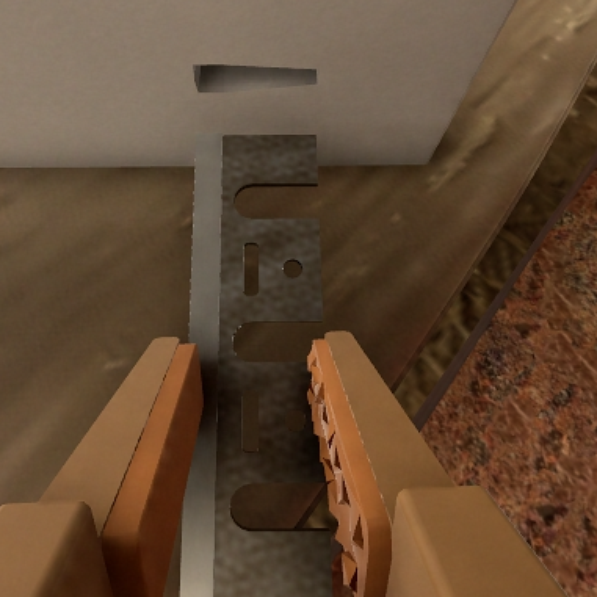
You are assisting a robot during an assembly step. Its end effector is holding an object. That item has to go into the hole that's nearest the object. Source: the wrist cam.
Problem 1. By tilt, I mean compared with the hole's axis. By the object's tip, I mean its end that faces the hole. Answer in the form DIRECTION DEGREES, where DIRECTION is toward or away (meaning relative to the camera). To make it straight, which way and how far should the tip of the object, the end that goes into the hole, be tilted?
away 10

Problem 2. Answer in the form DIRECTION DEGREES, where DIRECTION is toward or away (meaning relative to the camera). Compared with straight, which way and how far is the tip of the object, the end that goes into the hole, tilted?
toward 10

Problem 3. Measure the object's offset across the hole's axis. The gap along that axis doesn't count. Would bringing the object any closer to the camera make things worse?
Yes

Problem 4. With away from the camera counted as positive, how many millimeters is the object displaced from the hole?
-4 mm

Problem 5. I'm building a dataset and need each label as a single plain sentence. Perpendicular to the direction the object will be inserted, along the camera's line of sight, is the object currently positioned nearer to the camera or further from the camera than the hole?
It is positioned nearer to the camera.
